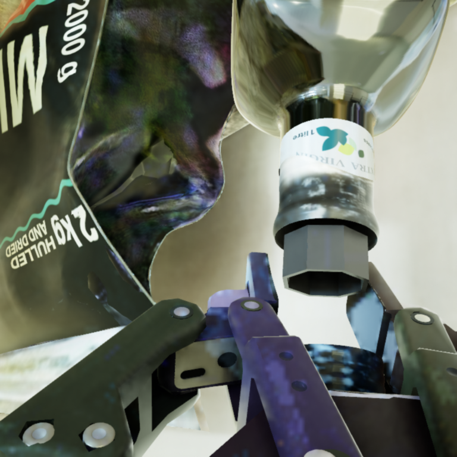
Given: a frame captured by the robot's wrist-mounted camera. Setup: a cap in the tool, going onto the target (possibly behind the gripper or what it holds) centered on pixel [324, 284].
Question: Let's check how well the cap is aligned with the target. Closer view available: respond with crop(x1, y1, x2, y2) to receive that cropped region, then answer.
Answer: crop(230, 240, 430, 440)
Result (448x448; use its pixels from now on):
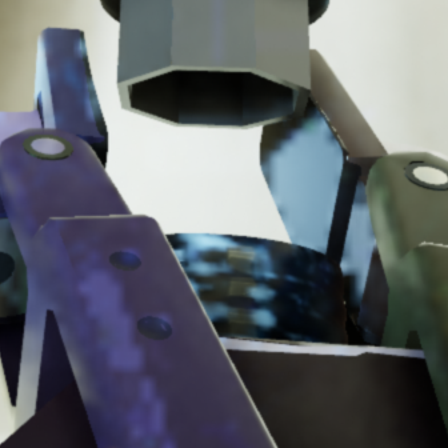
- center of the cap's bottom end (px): [210, 268]
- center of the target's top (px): [211, 100]
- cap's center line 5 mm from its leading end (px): [211, 307]
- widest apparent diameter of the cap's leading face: 260 px
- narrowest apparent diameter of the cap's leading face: 64 px
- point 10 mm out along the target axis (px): [210, 171]
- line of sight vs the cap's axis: 76°
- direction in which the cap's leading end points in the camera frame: [0.09, -0.87, 0.48]
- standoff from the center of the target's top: 22.3 mm
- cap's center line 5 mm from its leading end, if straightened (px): [210, 308]
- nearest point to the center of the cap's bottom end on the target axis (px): [209, 266]

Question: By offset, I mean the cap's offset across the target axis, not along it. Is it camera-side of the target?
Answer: No.

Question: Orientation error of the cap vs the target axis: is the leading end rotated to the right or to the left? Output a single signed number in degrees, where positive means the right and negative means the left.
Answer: -1

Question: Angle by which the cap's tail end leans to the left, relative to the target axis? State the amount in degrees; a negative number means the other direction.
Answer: -1

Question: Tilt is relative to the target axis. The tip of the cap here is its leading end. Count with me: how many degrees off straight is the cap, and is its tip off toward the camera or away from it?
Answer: 3 degrees, away from the camera.

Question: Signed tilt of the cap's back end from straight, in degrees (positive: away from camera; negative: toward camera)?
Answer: -3°

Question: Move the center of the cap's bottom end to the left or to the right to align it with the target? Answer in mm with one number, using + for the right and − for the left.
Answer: -0.1
